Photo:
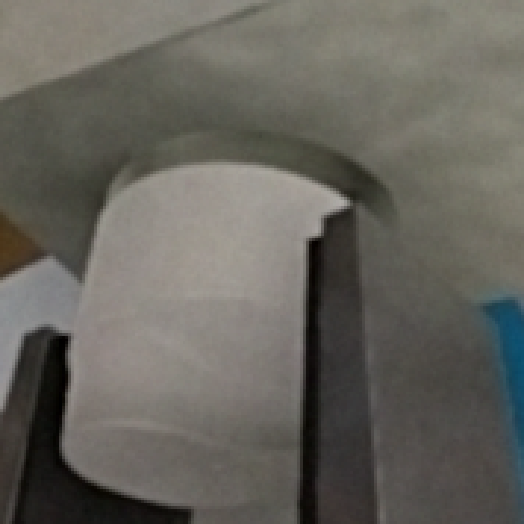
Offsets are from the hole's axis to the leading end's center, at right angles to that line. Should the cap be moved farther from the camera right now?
Yes
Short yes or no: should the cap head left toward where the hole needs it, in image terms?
No
